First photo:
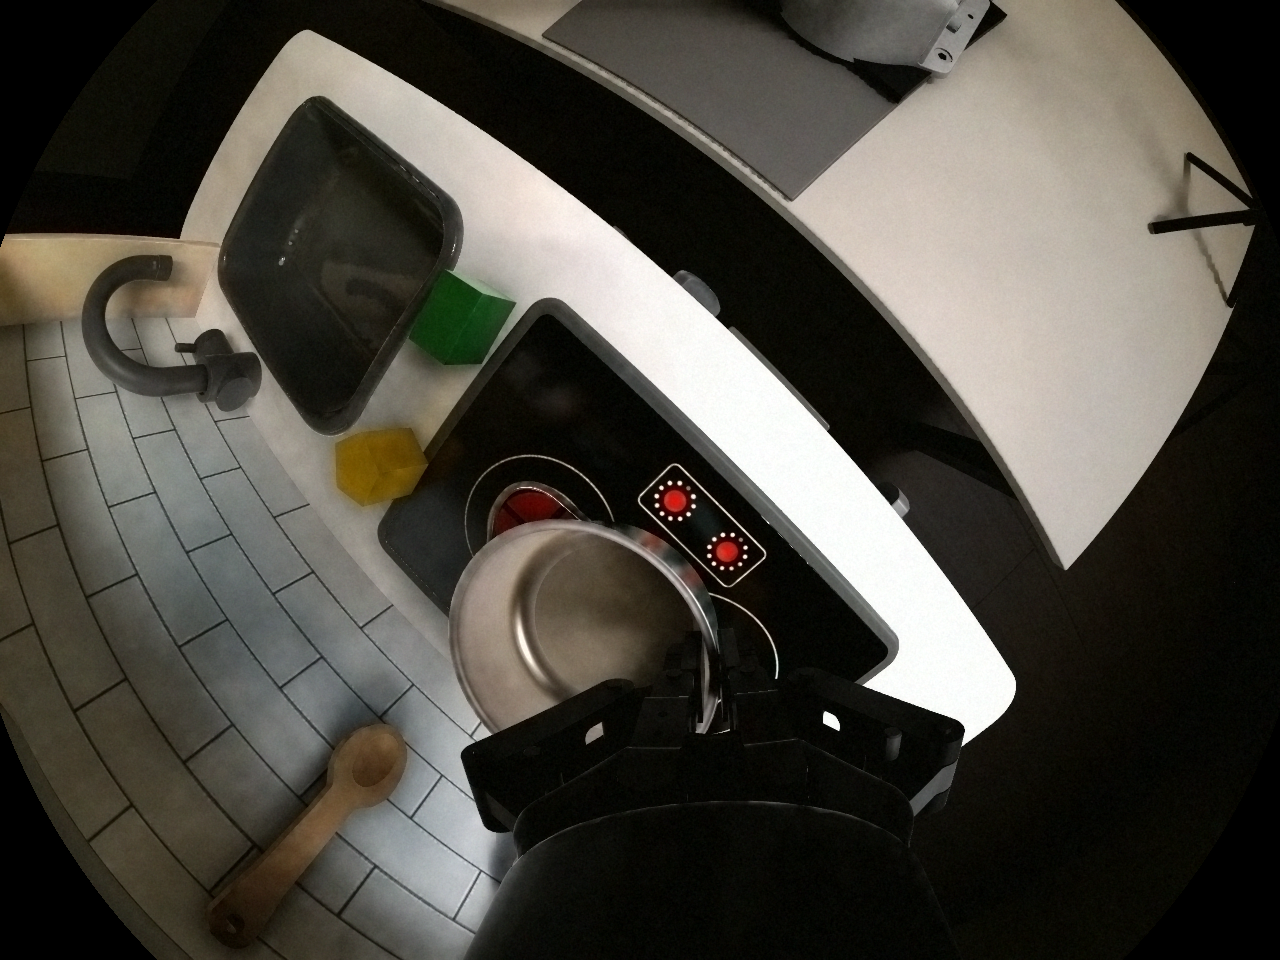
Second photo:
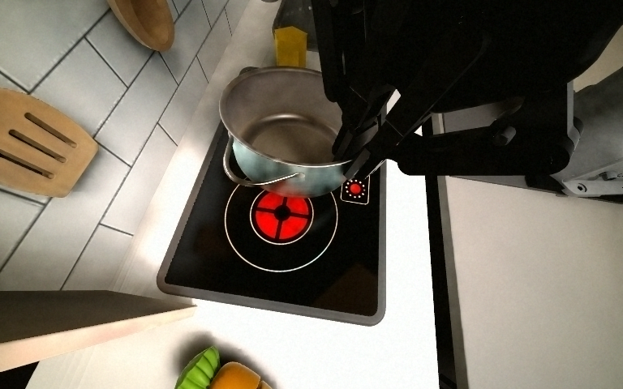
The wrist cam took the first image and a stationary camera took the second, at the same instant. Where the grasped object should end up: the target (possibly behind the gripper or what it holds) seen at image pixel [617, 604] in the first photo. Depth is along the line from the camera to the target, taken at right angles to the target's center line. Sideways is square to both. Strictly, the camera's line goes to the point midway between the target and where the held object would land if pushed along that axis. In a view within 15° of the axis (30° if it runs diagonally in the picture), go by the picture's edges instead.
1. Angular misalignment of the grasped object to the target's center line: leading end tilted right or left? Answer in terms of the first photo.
right
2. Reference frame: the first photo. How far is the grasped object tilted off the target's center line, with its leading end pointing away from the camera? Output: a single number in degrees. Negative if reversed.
8.8
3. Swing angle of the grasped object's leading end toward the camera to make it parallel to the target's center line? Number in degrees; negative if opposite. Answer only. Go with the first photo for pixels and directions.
8.8
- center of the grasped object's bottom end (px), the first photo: [610, 627]
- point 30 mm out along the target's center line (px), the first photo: [603, 632]
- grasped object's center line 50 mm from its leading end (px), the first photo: [571, 664]
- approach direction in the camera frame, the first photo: [0.18, -0.23, 0.96]
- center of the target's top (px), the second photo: [296, 164]
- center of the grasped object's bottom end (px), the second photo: [295, 154]
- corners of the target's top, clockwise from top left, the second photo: [246, 69], [381, 89], [377, 318], [162, 283]
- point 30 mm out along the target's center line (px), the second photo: [296, 147]
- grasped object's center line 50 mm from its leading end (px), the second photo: [302, 110]
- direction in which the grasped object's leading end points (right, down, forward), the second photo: [-0.17, 0.55, 0.82]
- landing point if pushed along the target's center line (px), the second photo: [295, 166]
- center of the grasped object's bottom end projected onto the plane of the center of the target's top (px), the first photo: [619, 607]
